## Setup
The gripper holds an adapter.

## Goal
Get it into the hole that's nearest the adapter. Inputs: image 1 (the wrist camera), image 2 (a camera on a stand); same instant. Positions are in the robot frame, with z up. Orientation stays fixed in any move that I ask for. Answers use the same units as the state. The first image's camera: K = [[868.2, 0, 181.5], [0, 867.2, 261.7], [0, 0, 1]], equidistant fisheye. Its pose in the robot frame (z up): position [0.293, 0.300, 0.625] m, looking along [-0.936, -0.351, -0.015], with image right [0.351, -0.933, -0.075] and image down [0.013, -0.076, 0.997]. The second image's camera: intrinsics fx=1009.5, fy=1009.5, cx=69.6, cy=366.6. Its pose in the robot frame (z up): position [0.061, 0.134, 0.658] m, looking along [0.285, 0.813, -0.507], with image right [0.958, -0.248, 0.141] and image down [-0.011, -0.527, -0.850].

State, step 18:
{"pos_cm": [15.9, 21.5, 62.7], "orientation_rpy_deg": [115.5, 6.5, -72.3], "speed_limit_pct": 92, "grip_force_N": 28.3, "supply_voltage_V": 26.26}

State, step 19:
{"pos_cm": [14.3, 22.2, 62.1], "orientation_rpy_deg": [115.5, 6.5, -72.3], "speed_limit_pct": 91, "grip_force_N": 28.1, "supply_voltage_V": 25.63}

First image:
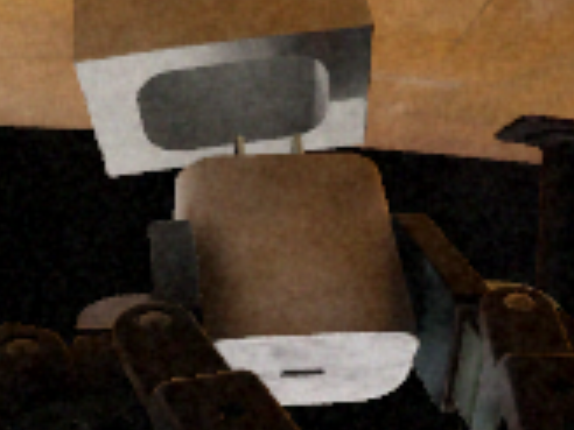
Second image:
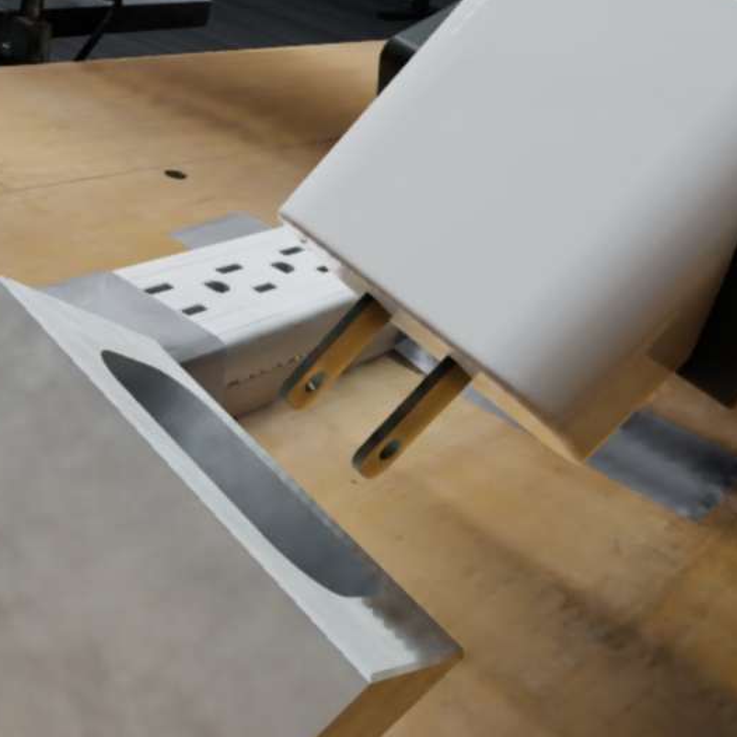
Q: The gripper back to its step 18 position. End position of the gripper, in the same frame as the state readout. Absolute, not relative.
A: [15.9, 21.5, 62.7]
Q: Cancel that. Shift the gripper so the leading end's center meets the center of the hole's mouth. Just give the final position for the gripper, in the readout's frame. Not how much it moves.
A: [13.6, 22.7, 61.3]
